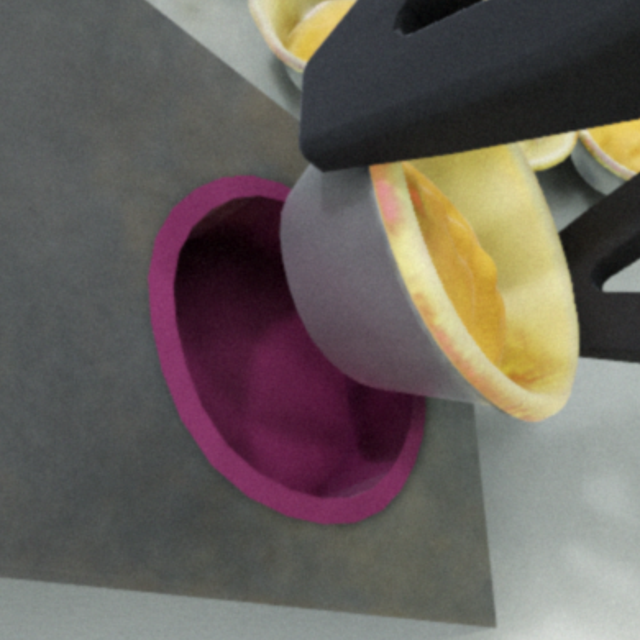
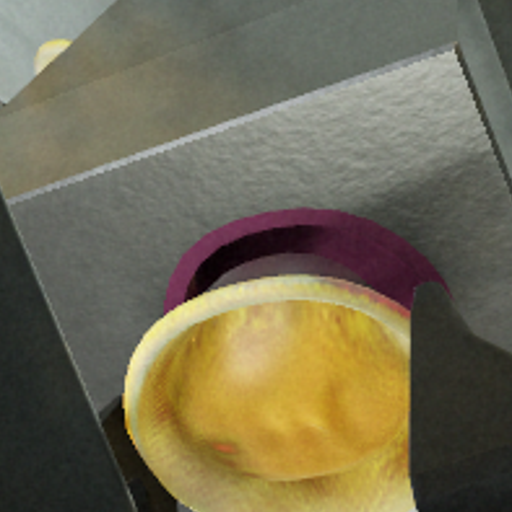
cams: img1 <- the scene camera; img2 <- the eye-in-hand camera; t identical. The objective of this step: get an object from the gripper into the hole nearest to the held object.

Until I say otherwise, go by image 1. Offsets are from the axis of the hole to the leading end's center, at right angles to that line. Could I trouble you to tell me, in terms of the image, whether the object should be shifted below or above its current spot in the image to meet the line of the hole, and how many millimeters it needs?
Below, 4.6 mm

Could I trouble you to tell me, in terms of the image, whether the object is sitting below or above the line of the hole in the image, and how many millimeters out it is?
Above, 4.6 mm

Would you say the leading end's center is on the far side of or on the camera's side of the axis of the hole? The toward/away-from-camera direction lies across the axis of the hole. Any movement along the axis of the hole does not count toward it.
Far side

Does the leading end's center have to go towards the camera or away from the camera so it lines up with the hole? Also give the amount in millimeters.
Towards, 4.7 mm

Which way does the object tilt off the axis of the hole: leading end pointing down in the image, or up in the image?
Up

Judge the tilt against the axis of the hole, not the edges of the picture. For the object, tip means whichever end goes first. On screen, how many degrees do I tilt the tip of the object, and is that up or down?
5°, down

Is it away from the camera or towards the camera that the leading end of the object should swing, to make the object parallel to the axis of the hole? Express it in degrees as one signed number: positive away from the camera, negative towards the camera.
4

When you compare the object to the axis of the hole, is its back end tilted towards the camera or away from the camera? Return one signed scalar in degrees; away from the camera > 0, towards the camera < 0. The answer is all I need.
4
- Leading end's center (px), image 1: (348, 283)
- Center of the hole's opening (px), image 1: (312, 339)
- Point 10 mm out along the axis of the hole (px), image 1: (364, 312)
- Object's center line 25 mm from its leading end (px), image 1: (503, 219)
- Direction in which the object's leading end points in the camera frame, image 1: [-0.88, 0.32, 0.35]
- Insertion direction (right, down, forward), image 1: [-0.82, 0.38, 0.43]
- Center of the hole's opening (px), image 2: (308, 334)
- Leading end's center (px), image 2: (290, 329)
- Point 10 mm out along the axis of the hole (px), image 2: (303, 371)
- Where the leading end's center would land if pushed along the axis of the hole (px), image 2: (294, 305)
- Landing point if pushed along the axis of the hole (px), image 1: (315, 302)
